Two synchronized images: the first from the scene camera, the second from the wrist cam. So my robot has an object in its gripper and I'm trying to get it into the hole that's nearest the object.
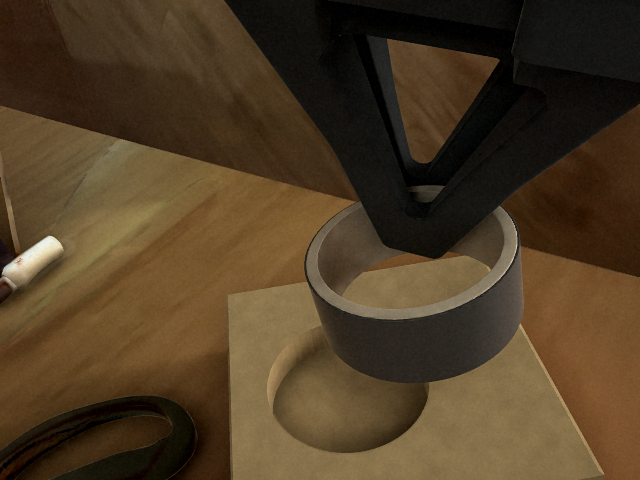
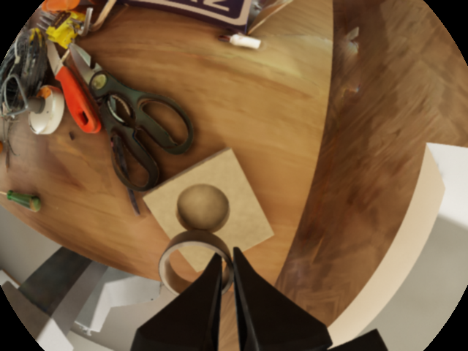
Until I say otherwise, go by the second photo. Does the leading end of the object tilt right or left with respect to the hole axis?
right

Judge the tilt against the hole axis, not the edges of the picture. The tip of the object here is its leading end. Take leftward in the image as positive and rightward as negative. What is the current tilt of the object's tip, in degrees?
-2°

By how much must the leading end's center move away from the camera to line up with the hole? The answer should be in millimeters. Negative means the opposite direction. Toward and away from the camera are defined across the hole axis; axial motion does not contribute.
-21

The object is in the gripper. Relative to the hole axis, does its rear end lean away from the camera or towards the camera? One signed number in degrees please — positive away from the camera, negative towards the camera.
-8

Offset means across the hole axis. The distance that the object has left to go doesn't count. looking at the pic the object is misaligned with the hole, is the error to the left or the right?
to the left

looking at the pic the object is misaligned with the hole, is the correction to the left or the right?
to the right
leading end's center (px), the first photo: [419, 305]
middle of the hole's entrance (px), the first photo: [347, 380]
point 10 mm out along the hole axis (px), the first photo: [344, 356]
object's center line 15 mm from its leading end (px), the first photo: [409, 254]
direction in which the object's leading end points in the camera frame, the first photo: [0.24, 0.78, 0.58]
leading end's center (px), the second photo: [197, 260]
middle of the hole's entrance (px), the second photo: [202, 210]
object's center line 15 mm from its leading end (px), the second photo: [196, 272]
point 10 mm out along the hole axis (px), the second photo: [201, 215]
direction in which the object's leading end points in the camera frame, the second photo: [-0.13, -0.04, 0.99]
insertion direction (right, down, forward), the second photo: [-0.14, -0.19, 0.97]
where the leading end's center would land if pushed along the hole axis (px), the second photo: [199, 233]
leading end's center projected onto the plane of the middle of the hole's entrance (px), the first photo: [418, 407]

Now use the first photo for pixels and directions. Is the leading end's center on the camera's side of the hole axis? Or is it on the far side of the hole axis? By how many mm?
camera's side, 10 mm
